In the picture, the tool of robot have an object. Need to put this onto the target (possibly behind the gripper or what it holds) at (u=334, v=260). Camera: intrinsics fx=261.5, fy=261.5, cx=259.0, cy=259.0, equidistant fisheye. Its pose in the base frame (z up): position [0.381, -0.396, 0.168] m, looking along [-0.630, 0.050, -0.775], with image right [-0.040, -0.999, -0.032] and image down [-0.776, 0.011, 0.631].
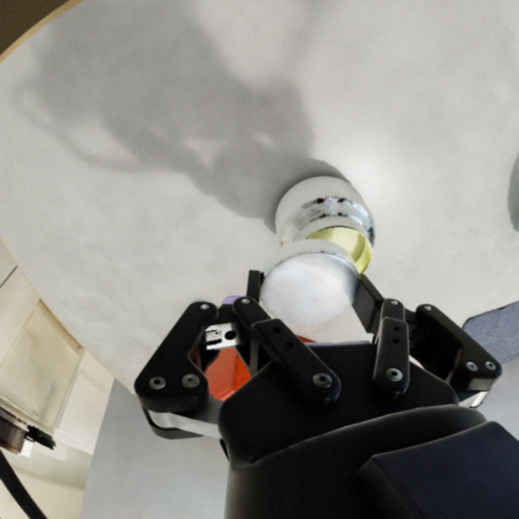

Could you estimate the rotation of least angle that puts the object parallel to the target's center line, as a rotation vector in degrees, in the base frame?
[-1, -1, 0]
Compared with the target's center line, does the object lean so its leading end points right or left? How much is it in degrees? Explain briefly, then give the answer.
Leading end at (308, 279)
10 mm back along its center line: (310, 290)
If it were straight, that would be at (310, 290)
The difference has a component of 0.3 px right
At about 1.6 px/mm, that's 0.3 / 1.6 = 0.2 mm
Its tail end leans asin(0.2 / 10) = 1° that way, so its leading end points left
Answer: left, 1 deg
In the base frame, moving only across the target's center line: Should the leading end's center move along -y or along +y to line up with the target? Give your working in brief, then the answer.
Move right ≈ 20.0 mm, along [0.28, -0.96, 0.00]
Move to the far side ≈ 5.5 mm, along [-0.96, -0.28, 0.00]
y: 20.0 × -0.96 + 5.5 × -0.28 = -20.7 mm
Answer: -y
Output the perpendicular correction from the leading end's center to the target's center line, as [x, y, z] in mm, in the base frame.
[0.2, -20.7, 0.0]
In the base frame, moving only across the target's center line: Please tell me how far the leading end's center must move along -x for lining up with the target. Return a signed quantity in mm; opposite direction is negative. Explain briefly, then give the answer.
Move right ≈ 20.0 mm, along [0.28, -0.96, 0.00]
Move to the far side ≈ 5.5 mm, along [-0.96, -0.28, 0.00]
x: 20.0 × 0.28 + 5.5 × -0.96 = 0.3 mm
Answer: -0.3
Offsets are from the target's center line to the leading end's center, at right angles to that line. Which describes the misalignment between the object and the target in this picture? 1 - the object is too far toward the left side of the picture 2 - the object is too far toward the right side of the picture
1
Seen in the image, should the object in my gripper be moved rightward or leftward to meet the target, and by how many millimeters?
Rightward, 20.0 mm
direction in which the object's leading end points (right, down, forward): [0.02, -0.61, 0.79]
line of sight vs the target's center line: 41 deg
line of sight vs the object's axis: 43 deg
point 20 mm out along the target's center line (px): (339, 280)
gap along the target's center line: 18.9 mm
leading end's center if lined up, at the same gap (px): (339, 278)
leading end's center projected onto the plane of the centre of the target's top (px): (305, 261)
